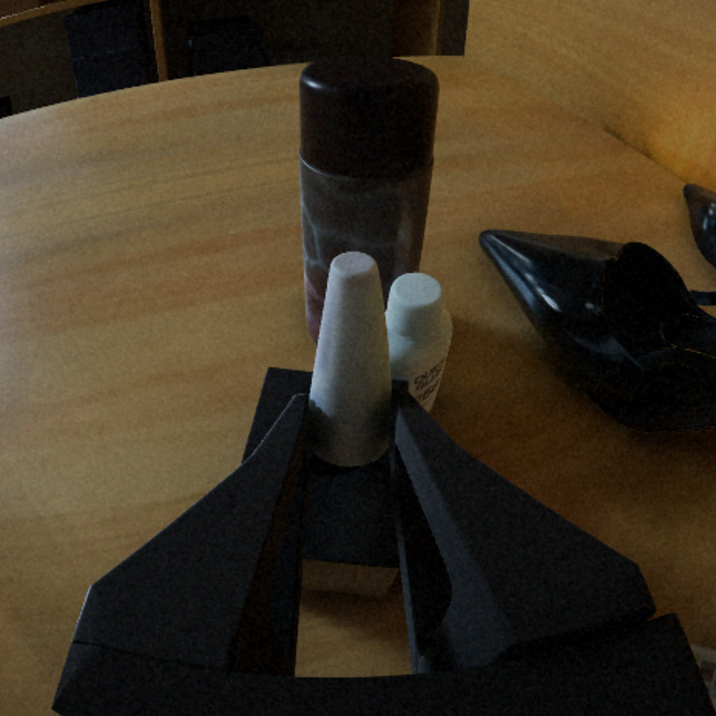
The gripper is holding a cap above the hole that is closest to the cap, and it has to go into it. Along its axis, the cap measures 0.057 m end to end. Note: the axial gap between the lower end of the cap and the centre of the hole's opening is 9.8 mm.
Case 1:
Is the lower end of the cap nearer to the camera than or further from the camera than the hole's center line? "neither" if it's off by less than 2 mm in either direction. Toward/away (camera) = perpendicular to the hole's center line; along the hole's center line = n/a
nearer

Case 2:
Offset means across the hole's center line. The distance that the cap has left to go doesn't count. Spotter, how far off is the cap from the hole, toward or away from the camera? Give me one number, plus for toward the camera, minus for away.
+3.0 mm

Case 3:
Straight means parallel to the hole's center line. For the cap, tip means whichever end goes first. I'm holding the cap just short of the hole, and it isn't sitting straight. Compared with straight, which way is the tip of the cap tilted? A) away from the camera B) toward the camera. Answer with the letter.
B

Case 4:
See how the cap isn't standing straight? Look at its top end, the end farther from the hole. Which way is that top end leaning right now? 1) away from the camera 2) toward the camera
1

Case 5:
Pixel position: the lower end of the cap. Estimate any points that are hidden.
[348, 433]

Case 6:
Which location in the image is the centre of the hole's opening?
[329, 441]

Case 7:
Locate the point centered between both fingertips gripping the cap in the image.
[348, 410]

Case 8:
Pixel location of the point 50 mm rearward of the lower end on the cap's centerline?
[353, 289]

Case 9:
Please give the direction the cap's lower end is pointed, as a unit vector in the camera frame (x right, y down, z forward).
[-0.01, 0.83, 0.55]

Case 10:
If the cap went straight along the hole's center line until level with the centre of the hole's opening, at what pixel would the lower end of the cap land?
[347, 450]

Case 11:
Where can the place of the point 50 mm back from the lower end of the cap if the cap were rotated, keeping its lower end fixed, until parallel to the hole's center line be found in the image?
[354, 301]

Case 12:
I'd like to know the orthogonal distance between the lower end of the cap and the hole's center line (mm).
6.0 mm
